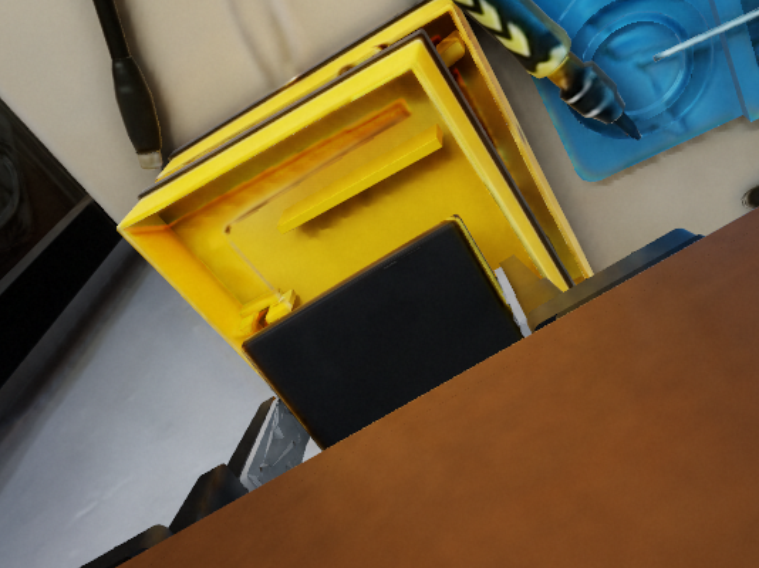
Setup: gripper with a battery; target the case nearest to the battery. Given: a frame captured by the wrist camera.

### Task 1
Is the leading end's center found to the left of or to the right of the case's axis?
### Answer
Right
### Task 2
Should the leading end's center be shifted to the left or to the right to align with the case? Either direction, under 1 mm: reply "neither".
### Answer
Left
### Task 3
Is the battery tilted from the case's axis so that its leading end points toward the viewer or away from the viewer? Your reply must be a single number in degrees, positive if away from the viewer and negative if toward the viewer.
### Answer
13
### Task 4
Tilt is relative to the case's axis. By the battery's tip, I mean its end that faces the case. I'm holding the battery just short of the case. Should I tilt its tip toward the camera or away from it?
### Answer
Toward the camera.
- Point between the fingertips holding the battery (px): [398, 356]
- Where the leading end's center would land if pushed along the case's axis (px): [431, 360]
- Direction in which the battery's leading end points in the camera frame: [-0.06, -0.38, 0.92]
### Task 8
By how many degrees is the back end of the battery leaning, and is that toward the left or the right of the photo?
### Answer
7°, toward the right.
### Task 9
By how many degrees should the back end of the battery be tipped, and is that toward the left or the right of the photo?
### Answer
7°, toward the left.
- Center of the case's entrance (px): [410, 349]
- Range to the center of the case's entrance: 19.4 cm
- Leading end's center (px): [429, 400]
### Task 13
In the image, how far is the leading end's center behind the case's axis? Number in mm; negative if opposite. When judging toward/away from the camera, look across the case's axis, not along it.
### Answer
4
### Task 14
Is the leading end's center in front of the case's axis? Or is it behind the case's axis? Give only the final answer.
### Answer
Behind
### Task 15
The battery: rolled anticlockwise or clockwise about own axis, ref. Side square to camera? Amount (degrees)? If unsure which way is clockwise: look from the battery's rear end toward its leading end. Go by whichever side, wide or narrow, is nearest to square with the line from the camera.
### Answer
Anticlockwise, 21 degrees
